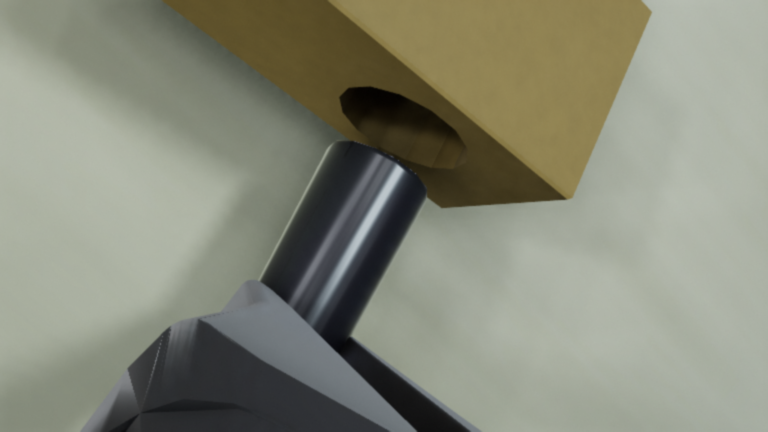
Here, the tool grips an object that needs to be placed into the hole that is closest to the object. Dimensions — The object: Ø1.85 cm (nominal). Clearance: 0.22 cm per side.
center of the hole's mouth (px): (402, 129)
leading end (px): (379, 170)
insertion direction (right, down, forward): [0.43, -0.85, 0.29]
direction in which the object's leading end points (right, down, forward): [0.45, -0.85, 0.28]
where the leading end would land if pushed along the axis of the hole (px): (394, 141)
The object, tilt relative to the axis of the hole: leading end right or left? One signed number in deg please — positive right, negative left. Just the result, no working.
1
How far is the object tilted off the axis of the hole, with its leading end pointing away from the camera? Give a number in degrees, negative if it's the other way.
0
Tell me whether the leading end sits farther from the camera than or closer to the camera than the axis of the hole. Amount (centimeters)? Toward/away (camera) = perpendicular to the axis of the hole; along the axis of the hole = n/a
0.58 cm farther
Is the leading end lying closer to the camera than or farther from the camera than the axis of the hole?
farther
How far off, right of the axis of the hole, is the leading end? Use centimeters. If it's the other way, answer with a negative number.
-0.04
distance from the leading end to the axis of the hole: 0.58 cm
